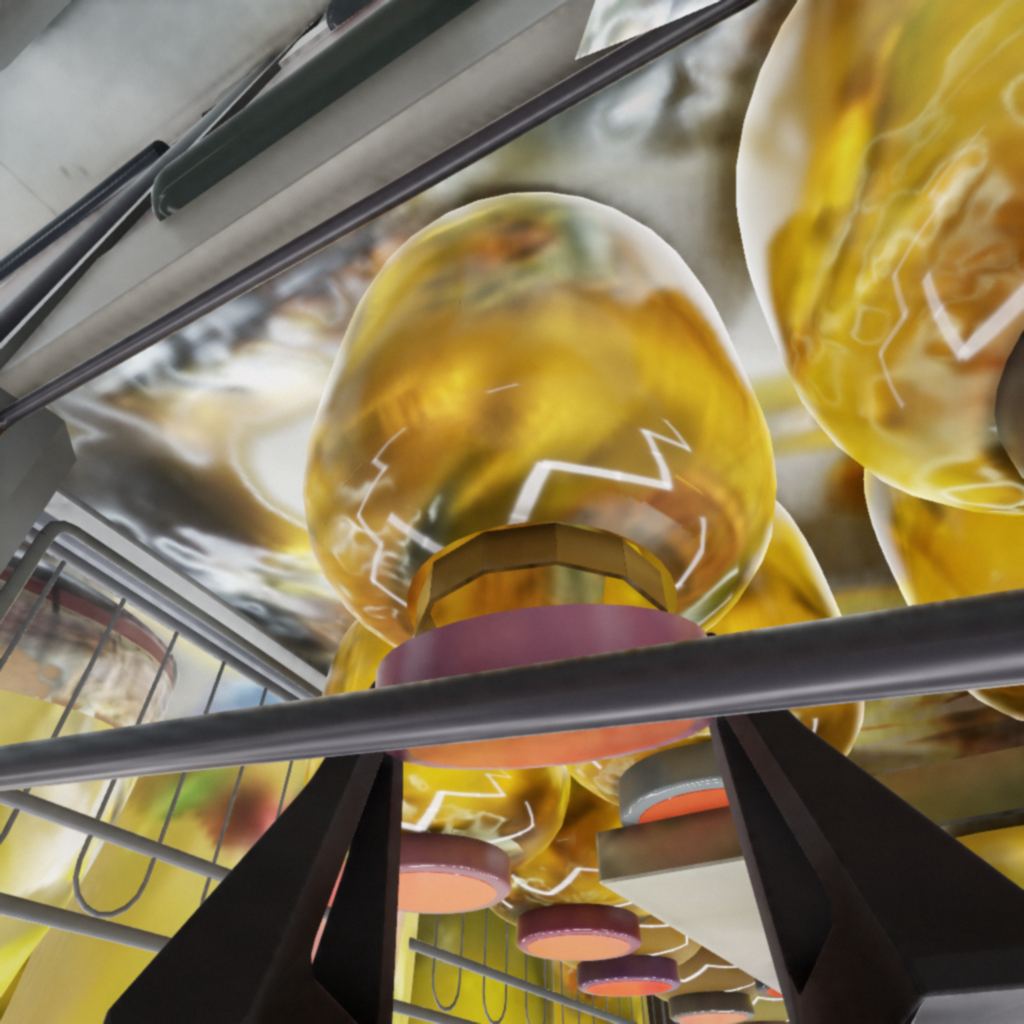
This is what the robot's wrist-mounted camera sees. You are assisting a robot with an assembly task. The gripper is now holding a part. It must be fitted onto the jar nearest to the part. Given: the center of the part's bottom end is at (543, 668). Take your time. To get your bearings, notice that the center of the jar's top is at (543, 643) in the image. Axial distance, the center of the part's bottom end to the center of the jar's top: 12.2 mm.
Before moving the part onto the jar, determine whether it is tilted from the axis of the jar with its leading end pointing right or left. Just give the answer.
Left
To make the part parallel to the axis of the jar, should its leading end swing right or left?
Right
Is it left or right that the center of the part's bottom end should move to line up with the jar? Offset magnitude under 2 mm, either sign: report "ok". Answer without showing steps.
ok
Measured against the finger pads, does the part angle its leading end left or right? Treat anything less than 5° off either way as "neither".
neither
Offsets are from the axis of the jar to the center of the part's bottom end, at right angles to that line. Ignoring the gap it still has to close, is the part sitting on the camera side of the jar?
Yes
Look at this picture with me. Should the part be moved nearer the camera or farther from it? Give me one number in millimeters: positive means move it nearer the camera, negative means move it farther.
-9 mm
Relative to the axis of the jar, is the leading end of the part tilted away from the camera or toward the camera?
Toward
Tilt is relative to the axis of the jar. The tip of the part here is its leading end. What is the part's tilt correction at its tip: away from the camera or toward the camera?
The tip needs 14° away from the camera.
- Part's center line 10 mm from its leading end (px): (548, 714)
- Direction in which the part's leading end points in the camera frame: [-0.09, -0.86, 0.51]
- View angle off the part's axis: 73°
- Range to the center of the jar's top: 16.7 cm
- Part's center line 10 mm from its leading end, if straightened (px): (544, 710)
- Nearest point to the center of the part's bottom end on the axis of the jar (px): (545, 688)
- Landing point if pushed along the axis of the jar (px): (541, 622)
